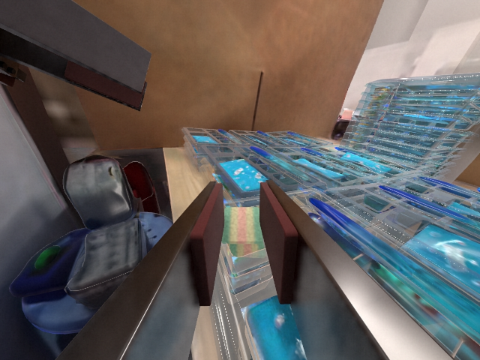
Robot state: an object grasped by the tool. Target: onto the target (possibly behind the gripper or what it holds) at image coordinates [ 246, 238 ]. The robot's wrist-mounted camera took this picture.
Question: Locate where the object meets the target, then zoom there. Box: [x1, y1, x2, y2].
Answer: [190, 200, 290, 300]
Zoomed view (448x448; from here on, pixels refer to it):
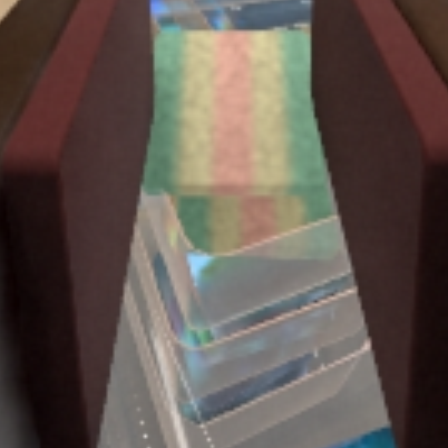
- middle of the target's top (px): [254, 173]
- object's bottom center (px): [233, 112]
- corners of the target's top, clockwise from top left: [181, 110], [316, 118], [342, 249], [176, 242]
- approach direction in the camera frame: [-0.11, 0.88, 0.46]
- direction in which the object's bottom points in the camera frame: [0.01, 0.76, 0.65]
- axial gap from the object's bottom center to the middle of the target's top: 14.1 mm
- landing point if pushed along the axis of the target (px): [221, 189]
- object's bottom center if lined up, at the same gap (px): [268, 96]
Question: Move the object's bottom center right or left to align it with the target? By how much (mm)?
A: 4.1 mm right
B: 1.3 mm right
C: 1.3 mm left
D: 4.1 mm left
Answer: A
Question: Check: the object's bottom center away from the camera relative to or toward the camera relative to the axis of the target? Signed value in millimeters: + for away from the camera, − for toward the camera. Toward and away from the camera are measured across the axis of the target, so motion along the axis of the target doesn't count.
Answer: -3.8
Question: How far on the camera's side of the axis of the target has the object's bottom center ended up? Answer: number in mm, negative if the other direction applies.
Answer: 3.8
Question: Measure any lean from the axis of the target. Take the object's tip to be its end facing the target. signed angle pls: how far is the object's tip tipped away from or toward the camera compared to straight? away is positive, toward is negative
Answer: +14.0°
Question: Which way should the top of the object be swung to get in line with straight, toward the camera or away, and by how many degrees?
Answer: Away from the camera, 14.0°
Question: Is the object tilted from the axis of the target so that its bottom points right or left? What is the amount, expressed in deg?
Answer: 4.5° right
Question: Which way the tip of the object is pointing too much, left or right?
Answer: It points too much to the right.
